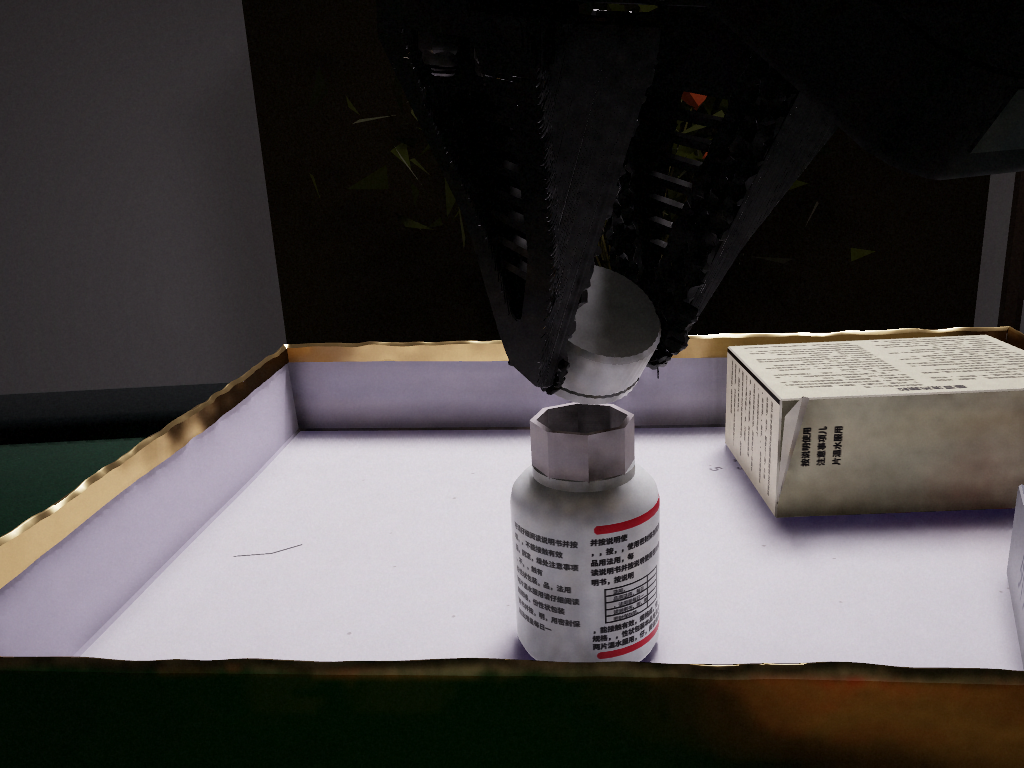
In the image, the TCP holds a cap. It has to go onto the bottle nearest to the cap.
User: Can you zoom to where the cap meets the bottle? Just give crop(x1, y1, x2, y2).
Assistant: crop(480, 280, 680, 480)
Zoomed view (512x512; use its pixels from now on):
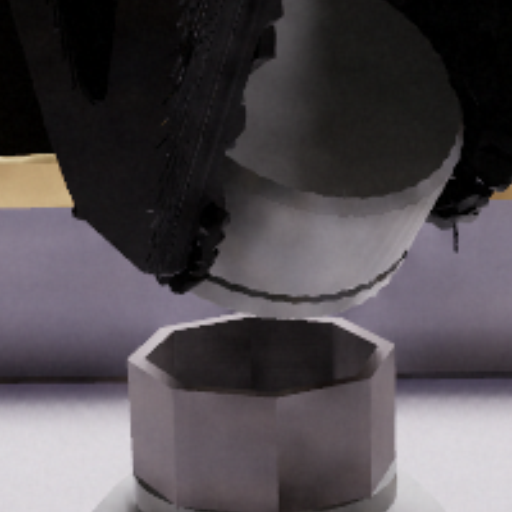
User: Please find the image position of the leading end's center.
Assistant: (250, 189)
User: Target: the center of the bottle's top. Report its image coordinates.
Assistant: (261, 352)
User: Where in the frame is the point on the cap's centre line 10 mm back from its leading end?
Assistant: (287, 115)
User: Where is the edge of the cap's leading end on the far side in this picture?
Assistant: (280, 80)
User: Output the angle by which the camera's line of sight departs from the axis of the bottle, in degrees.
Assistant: 71
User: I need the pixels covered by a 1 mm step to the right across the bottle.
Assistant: 10.9
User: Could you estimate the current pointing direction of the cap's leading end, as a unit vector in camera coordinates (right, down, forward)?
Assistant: [-0.26, 0.61, 0.75]
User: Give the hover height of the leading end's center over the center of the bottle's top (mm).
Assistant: 15.5
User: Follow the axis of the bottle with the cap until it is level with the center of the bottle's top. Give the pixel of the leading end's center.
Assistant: (254, 351)
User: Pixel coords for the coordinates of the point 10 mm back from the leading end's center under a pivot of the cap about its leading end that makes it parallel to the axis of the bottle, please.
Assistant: (247, 79)
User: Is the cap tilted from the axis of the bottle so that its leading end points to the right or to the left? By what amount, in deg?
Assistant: 20° left
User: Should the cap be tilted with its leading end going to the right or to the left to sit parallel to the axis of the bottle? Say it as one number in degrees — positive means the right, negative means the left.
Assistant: 20
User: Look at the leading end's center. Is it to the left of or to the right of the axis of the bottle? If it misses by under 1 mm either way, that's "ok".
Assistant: ok
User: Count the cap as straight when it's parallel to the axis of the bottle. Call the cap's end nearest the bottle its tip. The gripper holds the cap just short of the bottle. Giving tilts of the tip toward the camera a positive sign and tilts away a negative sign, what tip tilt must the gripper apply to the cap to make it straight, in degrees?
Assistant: +34°
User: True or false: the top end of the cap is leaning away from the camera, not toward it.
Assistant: False
